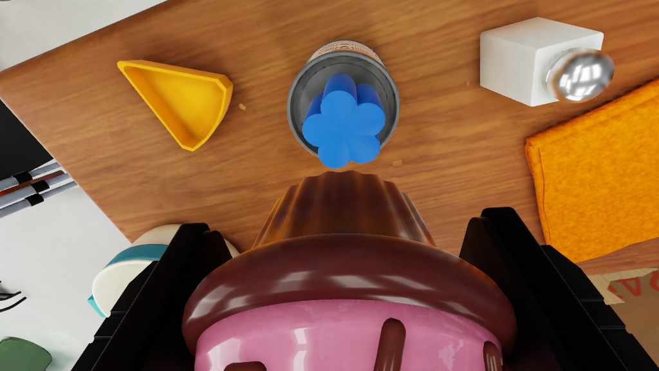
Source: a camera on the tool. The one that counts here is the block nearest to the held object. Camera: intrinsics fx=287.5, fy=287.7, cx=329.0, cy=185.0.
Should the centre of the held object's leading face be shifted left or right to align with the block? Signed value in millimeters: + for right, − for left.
-0.3
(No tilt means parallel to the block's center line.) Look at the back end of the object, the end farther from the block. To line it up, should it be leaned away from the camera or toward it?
Toward it
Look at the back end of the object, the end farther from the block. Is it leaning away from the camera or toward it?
Away
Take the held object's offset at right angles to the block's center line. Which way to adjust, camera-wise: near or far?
Far.
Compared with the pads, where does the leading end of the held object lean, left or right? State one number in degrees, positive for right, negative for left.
0
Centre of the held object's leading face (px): x=343, y=222
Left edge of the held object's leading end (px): x=272, y=221
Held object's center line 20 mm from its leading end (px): x=344, y=306
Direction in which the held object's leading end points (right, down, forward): [0.03, -0.68, 0.73]
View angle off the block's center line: 22°
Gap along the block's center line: 70.8 mm
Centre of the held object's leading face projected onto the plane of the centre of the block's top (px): x=345, y=118
